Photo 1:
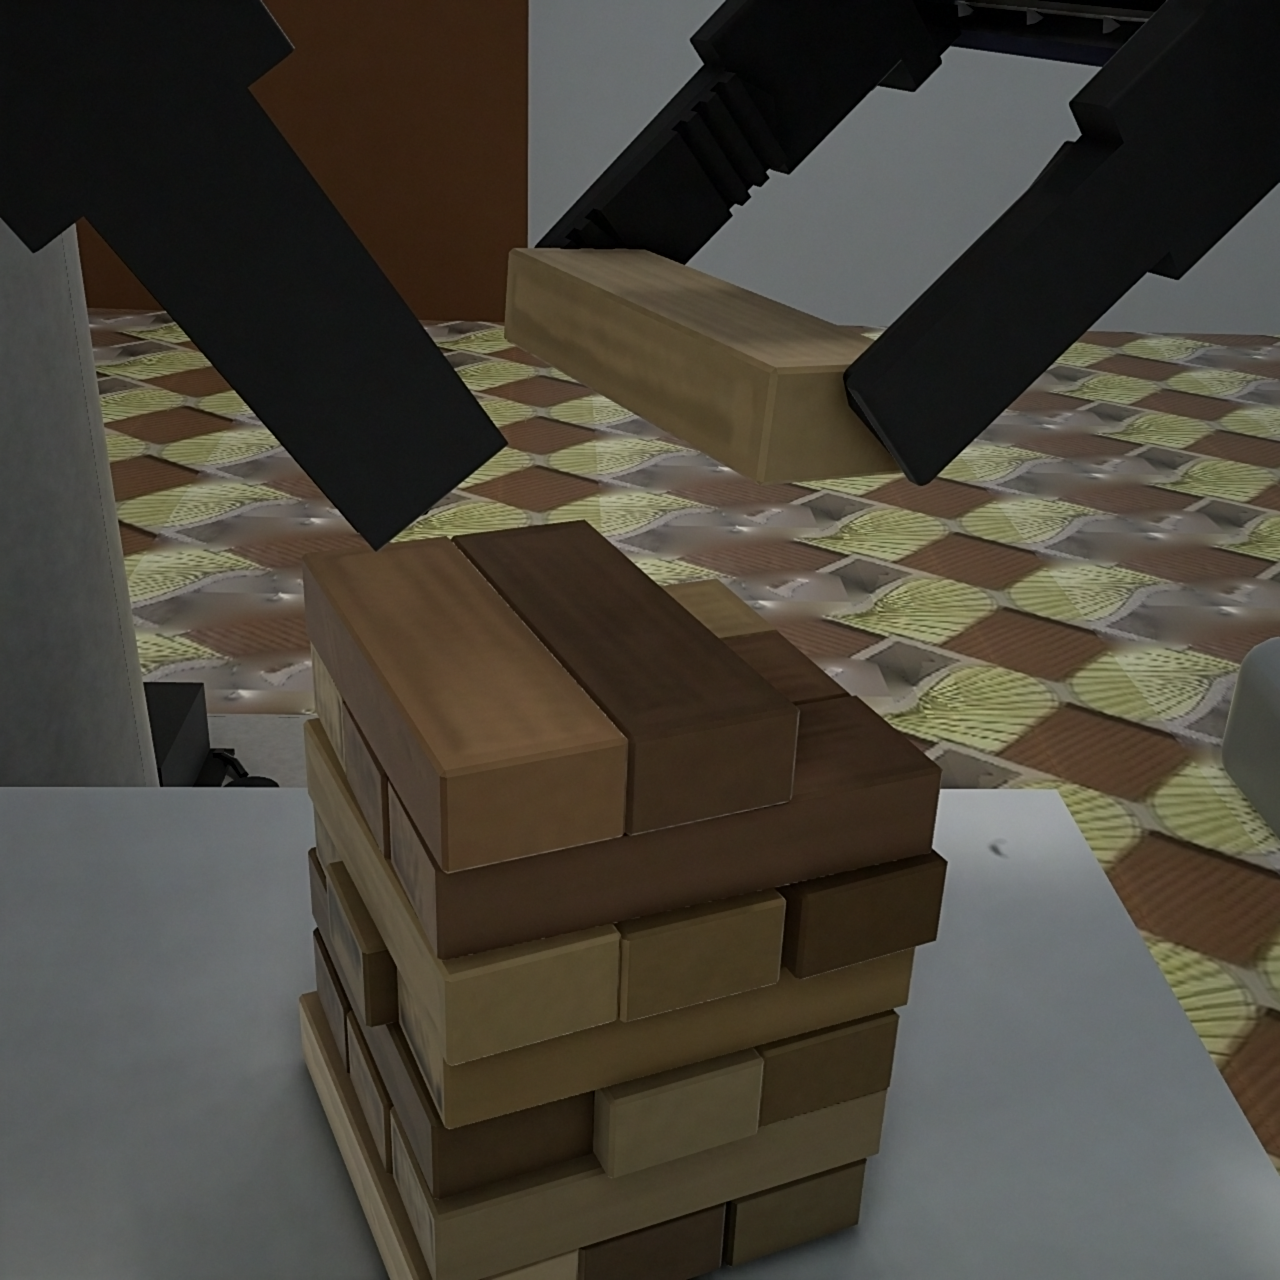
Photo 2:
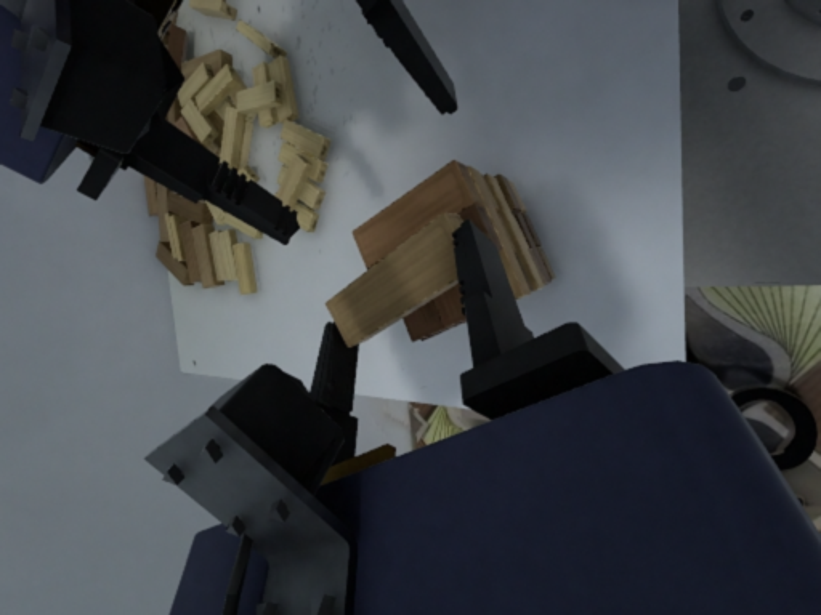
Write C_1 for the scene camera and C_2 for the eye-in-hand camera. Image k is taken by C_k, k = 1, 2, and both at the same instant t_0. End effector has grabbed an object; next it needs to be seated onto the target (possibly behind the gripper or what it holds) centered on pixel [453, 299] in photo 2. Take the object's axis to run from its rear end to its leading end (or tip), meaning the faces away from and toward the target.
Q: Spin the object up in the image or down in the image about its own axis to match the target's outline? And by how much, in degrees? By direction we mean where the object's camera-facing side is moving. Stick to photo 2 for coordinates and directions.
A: down, 6°
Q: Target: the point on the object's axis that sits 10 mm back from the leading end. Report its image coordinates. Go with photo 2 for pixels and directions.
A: (394, 286)
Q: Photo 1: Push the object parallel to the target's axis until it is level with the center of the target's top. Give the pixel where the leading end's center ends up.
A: (673, 676)
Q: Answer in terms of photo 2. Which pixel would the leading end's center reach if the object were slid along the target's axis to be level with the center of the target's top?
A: (449, 278)
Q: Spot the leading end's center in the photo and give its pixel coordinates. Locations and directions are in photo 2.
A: (407, 283)
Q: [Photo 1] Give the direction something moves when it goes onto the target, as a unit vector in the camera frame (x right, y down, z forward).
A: [-0.03, 0.90, 0.42]
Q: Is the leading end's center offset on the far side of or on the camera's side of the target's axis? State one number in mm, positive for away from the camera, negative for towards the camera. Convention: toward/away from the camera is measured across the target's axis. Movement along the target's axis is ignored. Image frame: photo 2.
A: 0.5
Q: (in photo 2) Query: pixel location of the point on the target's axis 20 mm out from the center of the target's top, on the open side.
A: (435, 303)
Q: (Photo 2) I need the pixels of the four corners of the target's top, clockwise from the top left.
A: (427, 287), (464, 268), (482, 312), (444, 328)
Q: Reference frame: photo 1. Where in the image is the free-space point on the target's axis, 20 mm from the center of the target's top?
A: (754, 540)
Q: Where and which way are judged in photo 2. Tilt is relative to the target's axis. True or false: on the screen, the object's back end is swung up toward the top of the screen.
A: False
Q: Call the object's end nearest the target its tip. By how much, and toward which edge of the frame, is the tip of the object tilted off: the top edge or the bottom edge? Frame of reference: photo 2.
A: 4° toward the top edge
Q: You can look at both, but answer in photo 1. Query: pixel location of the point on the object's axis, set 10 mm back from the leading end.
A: (695, 323)
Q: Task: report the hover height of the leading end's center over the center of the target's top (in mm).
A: 39.8 mm
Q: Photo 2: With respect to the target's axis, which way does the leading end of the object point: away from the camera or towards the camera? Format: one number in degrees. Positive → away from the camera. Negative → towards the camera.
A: 1
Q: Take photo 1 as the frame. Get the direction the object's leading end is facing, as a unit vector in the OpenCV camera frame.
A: [-0.10, 0.91, 0.40]
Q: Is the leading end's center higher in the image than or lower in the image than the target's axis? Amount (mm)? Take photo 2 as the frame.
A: higher, 10.4 mm
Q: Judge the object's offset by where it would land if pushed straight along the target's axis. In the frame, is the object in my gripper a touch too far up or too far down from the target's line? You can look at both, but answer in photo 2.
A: up
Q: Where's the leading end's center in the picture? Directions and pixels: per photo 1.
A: (687, 400)
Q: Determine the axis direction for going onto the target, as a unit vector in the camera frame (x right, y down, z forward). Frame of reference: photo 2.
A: [0.52, -0.11, 0.85]
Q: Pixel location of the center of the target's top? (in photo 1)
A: (745, 671)
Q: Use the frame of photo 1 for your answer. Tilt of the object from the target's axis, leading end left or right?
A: left
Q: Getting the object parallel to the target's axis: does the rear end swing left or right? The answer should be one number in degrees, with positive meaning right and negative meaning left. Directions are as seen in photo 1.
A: -3
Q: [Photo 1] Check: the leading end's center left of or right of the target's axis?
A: left
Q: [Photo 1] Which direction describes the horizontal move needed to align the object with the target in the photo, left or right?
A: Right
